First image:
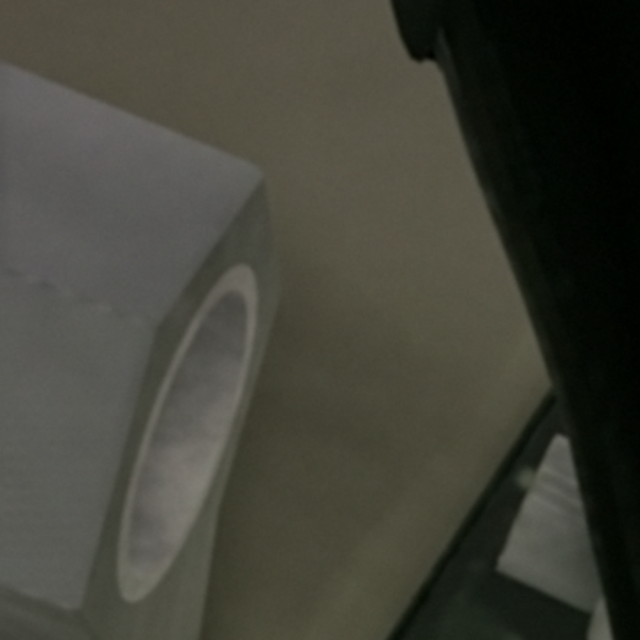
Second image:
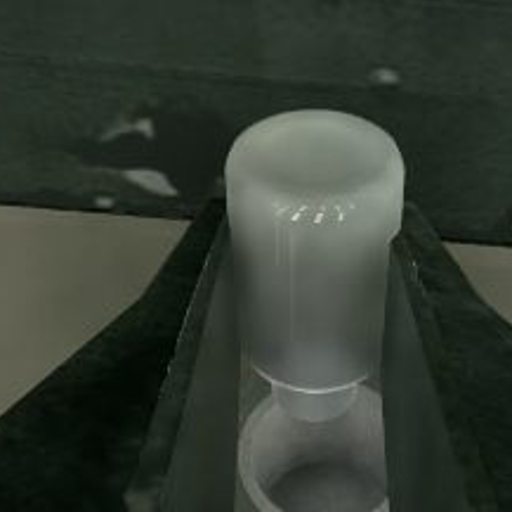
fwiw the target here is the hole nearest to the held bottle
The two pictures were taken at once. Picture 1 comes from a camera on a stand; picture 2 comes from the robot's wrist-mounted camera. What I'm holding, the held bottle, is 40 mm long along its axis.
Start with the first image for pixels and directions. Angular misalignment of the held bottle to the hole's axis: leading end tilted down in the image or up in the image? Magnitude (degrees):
Up, 5°
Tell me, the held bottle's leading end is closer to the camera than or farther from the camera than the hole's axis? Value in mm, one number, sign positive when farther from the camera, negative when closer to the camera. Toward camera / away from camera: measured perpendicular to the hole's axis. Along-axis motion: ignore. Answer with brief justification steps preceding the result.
The first image: leading end at (526, 502), hole at (190, 435)
The second image: leading end at (314, 385), hole at (325, 451)
Let g be the gap along the axis, d the offset away from the first image's camera, and s the offset downward in the first image
s ≈ -4.5 mm
In the first image it looks 25.0 mm out along the axis: 0.98 g + 0.21 d = 25.0
In the second image it looks -1.6 mm across the axis (right is positive): -0.66 d + 0.75 s = -1.6
Solving: g = 26.1 mm, d = -2.7 mm
Answer: -2.7
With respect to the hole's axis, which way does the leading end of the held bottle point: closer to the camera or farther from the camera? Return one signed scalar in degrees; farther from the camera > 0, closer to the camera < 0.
-4
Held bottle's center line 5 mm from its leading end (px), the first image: (583, 529)
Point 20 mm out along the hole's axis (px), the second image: (325, 379)
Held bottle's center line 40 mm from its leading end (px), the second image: (315, 151)
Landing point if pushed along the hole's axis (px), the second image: (315, 481)
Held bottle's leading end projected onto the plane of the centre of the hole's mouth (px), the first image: (201, 377)
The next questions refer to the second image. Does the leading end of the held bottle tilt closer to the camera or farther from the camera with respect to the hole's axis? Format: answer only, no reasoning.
Closer
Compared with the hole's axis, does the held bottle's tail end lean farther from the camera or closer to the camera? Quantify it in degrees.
Farther, 6°
